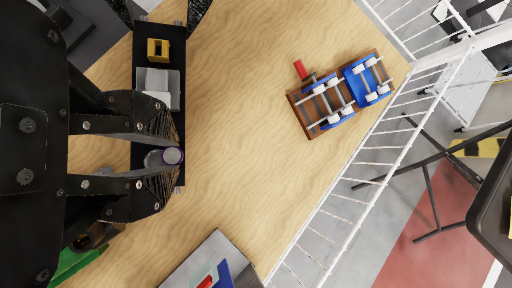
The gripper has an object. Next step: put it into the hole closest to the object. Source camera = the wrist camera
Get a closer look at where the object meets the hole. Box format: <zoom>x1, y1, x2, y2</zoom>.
<zoom>120, 90, 220, 190</zoom>
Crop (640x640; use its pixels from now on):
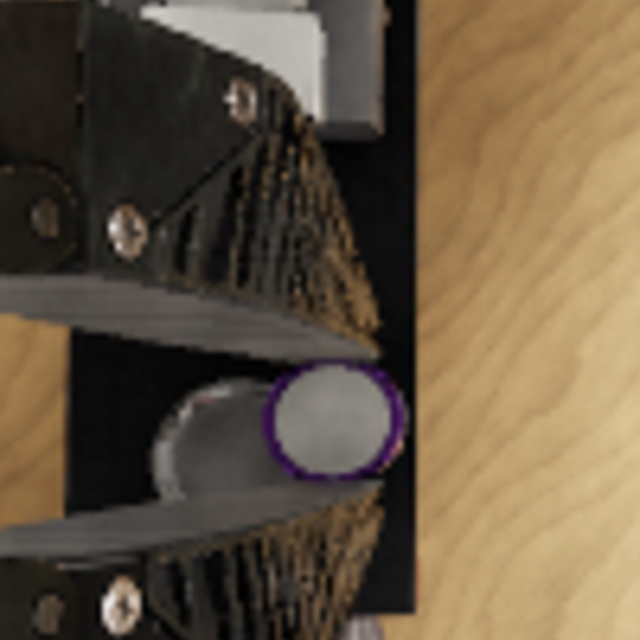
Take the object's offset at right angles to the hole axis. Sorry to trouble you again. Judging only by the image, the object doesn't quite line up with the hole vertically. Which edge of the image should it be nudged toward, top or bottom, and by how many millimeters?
Bottom, 5.6 mm
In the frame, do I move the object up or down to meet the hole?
down
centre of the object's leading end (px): (339, 421)
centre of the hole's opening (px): (238, 460)
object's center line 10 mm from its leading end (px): (333, 420)
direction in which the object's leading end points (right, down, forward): [-0.27, 0.06, 0.96]
